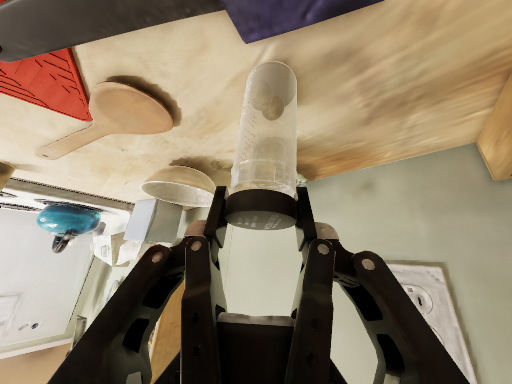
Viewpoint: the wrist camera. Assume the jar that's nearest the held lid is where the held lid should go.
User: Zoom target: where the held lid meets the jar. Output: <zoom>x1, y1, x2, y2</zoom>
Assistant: <zoom>190, 130, 320, 260</zoom>
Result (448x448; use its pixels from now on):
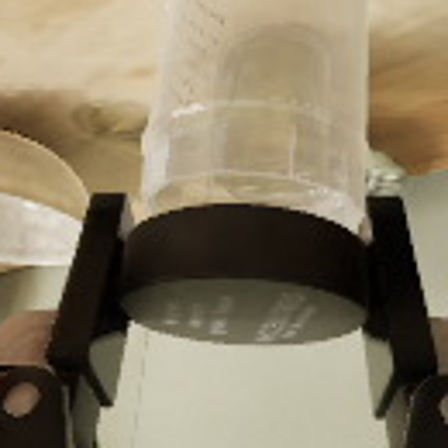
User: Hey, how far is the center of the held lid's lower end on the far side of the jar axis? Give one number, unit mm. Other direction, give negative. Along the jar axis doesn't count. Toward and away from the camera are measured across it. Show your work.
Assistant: Leading end at [245, 256], jar at [249, 217]
Gap along the axis ≈ 5.7 mm
Pushed straight on, it lands at [246, 230]
Its miss has a component of 13.2 px farther from the camera
Scale that way ≈ 1.59 px/mm
Offset = 13.2 / 1.59 = 8.3 mm
Final answer: 8.3
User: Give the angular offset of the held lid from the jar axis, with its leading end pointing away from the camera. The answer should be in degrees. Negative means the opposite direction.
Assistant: 5
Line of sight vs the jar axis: 70°
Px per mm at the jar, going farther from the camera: 1.7
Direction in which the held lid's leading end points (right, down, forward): [0.06, -0.90, 0.43]
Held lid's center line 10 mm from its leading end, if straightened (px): [242, 303]
